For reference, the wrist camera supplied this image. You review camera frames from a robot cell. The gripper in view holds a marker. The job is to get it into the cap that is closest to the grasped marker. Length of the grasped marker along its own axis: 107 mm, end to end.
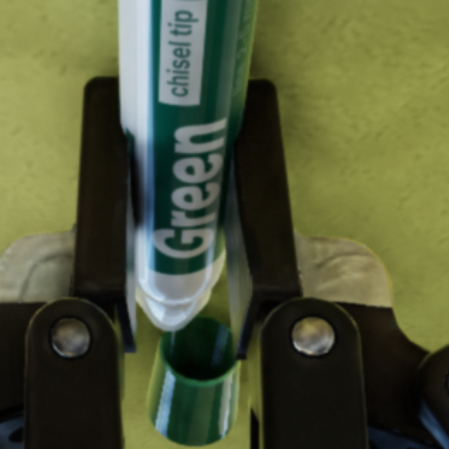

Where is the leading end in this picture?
x=170, y=312
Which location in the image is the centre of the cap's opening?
x=199, y=347
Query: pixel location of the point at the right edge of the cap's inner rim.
x=237, y=353
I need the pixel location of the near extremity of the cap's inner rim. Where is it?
x=196, y=380
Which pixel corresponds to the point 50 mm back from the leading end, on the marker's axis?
x=179, y=147
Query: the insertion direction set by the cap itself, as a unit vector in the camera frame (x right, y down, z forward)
[0.02, 0.67, 0.74]
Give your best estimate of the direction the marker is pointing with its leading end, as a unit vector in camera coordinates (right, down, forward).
[0.05, 0.61, 0.79]
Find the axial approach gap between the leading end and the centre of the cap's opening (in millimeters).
8.5 mm
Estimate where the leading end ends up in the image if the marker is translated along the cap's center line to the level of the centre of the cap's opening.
x=167, y=337
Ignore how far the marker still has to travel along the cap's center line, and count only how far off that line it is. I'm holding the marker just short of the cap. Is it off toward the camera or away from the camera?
It's off away from the camera.
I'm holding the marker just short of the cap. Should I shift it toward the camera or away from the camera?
I should shift it toward the camera.
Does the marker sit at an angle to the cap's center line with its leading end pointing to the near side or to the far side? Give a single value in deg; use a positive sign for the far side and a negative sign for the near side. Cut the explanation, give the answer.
5
